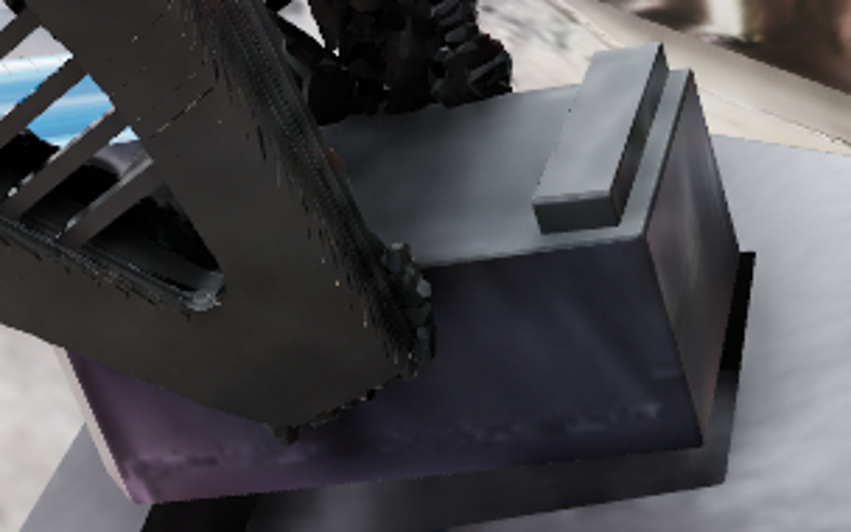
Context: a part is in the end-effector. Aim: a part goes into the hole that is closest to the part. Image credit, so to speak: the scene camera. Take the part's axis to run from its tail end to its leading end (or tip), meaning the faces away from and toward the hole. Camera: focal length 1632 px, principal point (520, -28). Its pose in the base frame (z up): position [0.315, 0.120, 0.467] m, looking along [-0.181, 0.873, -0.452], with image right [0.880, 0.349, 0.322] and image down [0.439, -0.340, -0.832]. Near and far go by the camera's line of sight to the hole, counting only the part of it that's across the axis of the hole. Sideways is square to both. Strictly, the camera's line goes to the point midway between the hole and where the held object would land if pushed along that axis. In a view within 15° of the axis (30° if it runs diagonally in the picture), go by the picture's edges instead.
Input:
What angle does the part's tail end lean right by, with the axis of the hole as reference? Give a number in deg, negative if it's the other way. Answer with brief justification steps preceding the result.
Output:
Leading end at (418, 376)
20 mm back along its center line: (351, 187)
If it were straight, that would be at (327, 201)
The difference has a component of 28.0 px right
At about 11.77 px/mm, that's 28.0 / 11.77 = 2.4 mm
Its tail end leans asin(2.4 / 20) = 7° that way, so its leading end points left
So: 7
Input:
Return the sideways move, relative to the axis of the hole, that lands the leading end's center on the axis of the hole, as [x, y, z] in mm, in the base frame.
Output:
[0.0, 0.0, 0.0]
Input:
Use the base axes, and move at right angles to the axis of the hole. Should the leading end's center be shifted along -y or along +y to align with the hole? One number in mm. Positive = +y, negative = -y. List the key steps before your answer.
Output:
Move right ≈ 0.1 mm, along [0.54, 0.61, 0.58]
Move farther from the camera ≈ 0.0 mm, along [-0.57, 0.77, -0.28]
y: 0.1 × 0.61 + 0.0 × 0.77 = 0.1 mm
So: 0.1
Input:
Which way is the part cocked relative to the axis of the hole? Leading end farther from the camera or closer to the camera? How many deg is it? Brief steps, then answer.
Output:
Leading end at (418, 376)
20 mm back along its center line: (351, 187)
If it were straight, that would be at (327, 201)
The difference has a component of 3.3 px farther from the camera
At about 5.39 px/mm, that's 3.3 / 5.39 = 0.6 mm
Its tail end leans asin(0.6 / 20) = 2° that way, so its leading end points closer to the camera
So: closer, 2°
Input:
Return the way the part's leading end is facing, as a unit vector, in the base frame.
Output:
[0.57, 0.09, -0.82]
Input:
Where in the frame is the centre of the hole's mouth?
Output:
(436, 409)
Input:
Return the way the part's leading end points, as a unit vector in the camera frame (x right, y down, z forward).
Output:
[0.27, 0.90, 0.34]
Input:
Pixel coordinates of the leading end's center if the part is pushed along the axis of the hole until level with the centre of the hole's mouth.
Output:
(435, 409)
